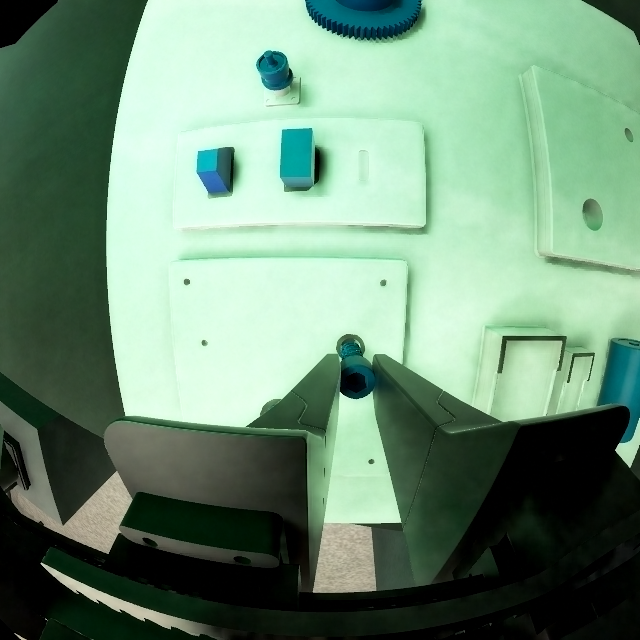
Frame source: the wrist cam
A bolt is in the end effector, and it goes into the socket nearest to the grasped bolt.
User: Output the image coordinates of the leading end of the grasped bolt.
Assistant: (350, 350)
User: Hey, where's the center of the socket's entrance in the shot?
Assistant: (350, 347)
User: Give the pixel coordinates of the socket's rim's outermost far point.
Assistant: (351, 357)
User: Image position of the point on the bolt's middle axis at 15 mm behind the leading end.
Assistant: (353, 366)
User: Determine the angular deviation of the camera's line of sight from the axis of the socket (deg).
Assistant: 16
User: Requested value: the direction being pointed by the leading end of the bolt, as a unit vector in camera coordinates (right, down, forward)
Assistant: [0.03, -0.29, 0.96]
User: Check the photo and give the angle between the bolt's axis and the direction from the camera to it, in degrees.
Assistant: 23
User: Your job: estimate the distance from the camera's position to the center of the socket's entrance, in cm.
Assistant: 14.2 cm
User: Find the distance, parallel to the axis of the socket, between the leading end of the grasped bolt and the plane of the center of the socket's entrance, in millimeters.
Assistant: 12.2 mm
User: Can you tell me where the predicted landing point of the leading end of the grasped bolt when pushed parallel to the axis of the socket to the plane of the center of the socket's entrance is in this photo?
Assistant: (349, 343)
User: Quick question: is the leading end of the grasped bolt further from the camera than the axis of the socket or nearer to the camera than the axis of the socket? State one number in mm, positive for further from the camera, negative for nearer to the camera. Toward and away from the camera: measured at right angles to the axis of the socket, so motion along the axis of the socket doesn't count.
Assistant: -2.2
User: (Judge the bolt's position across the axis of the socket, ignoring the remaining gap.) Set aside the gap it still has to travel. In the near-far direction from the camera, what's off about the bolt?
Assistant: It's too near the camera.
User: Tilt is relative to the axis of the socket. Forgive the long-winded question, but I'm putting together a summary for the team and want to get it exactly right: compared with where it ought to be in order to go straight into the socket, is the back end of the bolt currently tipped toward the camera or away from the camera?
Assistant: Away
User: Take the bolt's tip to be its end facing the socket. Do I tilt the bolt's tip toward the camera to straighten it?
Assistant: No.
